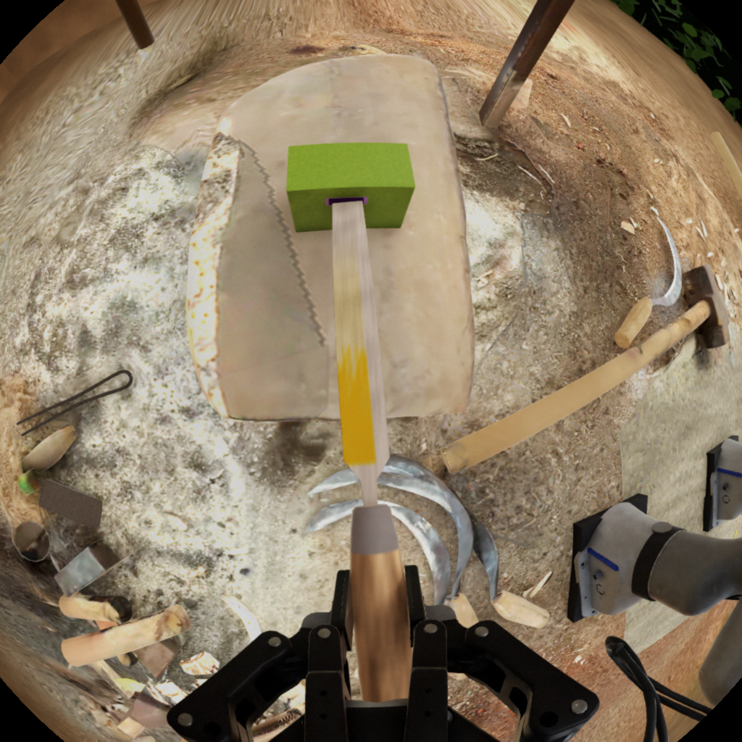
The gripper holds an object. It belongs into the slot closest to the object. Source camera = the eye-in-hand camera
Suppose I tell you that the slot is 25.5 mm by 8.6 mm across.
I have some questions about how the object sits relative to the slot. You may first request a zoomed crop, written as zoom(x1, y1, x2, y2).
zoom(280, 180, 430, 330)
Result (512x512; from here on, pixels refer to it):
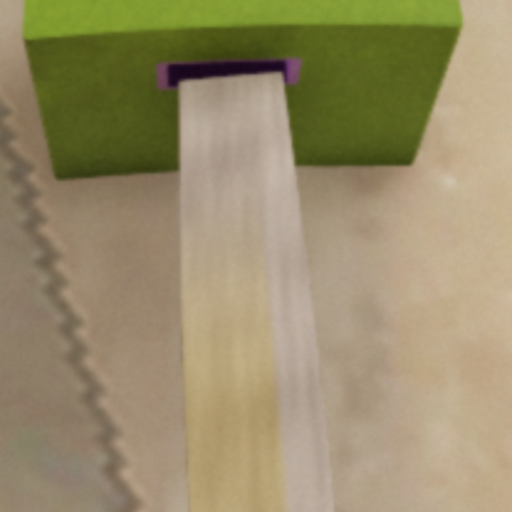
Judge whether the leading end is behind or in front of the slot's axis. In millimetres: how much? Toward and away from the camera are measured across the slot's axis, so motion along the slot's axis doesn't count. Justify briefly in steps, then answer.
Leading end at (231, 83), slot at (228, 73)
Gap along the axis ≈ 5.5 mm
Pushed straight in, it lands at (229, 62)
Its miss has a component of 10.8 px toward the viewer
Scale that way ≈ 2.67 px/mm
Offset = 10.8 / 2.67 = 4.0 mm
Answer: 4.0 mm in front
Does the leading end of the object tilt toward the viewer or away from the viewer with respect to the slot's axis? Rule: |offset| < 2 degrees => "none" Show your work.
If it were straight, the object would be seen about 55° from end-on
It's seen about 42° from end-on
Its rear end leans 55 - 42 = 13° toward the viewer, so its leading end points away from the viewer
Answer: Away
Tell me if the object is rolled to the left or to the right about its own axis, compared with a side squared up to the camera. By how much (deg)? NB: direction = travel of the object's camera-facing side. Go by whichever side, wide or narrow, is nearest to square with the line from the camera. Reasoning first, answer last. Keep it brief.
Across its leading end, its midline runs from (179, 88) to (282, 79)
Square to the camera, that would run from (179, 87) to (282, 80)
So it's rolled about 1° to the left
Answer: 1 degree left
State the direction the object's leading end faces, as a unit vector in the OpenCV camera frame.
[-0.08, -0.94, 0.33]
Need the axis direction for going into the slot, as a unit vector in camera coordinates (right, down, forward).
[-0.08, -0.99, 0.10]
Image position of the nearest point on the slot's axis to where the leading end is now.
(229, 94)
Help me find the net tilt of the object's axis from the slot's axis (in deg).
14
